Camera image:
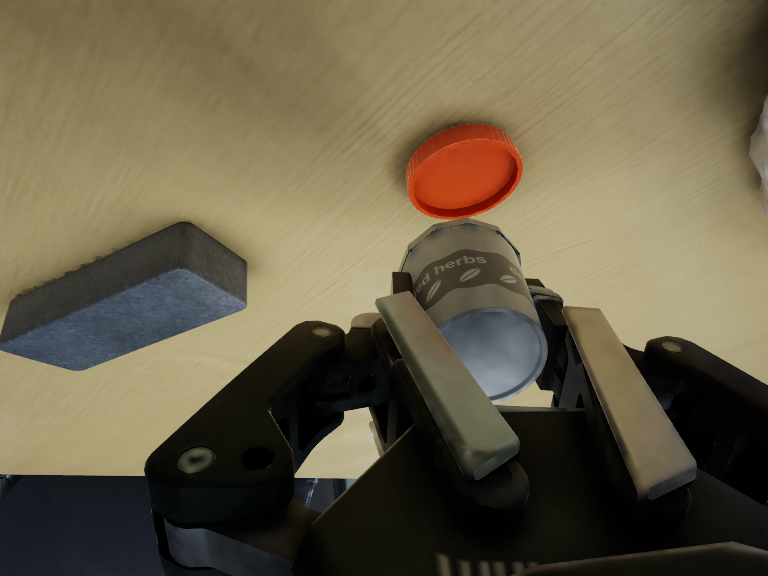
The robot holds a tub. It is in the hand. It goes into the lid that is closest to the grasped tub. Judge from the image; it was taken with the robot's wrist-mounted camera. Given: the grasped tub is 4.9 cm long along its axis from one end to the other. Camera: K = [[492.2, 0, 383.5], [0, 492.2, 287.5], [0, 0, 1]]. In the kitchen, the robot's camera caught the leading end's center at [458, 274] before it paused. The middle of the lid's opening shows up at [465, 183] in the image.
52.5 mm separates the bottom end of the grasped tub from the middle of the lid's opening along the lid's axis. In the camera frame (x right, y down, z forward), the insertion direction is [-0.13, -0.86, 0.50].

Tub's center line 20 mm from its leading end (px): [467, 303]
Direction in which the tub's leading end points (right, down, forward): [-0.02, -0.52, 0.85]
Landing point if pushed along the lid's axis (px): [433, 170]
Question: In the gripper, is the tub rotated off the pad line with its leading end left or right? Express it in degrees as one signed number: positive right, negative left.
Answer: -1
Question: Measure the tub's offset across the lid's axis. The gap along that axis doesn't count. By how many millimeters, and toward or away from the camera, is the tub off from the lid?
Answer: 14.0 mm toward the camera.
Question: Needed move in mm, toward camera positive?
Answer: -14.0 mm
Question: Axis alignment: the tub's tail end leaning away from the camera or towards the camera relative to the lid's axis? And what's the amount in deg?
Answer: 29° towards
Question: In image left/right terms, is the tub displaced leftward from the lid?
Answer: Yes
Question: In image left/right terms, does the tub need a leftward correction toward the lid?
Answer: No
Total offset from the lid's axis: 1.83 cm
